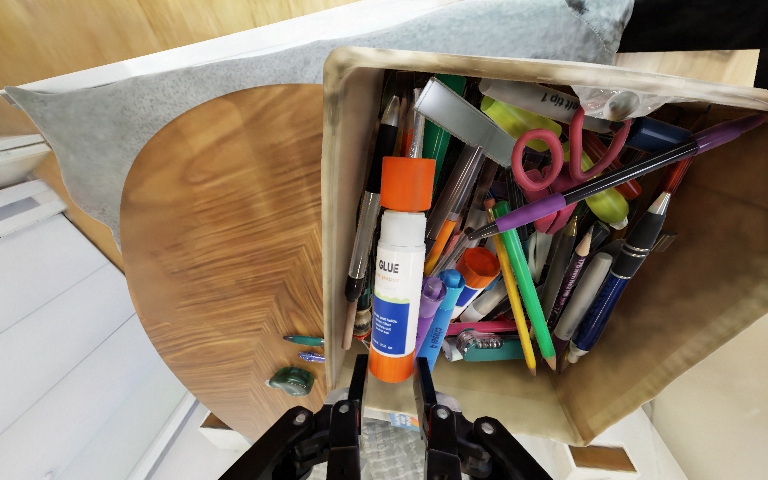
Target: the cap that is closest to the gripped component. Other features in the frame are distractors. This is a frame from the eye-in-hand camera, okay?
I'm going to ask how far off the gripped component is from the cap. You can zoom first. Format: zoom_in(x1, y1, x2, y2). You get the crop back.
zoom_in(320, 160, 500, 340)
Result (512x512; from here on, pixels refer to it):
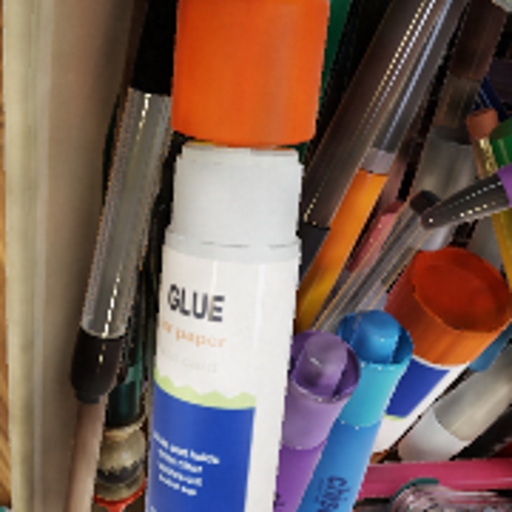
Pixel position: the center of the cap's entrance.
x=241, y=130
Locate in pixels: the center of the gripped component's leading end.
x=240, y=144
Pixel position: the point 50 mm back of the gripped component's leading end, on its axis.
x=221, y=393
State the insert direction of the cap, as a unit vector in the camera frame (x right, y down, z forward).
[0.06, -0.95, -0.30]
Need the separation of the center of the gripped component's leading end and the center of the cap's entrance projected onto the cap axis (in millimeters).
2.4 mm
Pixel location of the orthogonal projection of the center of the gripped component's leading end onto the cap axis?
x=240, y=143
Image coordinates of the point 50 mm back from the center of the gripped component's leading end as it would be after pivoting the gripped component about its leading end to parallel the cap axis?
x=221, y=378
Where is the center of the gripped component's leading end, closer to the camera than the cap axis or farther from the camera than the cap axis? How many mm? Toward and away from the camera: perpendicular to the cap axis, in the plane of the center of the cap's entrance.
Can't tell exactly from this view: probably between 8.0 mm closer and 6.0 mm farther. A closer look or another angle would help.
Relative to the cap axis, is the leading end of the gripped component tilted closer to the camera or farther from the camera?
Farther
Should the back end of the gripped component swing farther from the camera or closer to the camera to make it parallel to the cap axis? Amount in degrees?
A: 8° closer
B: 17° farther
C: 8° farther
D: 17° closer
C
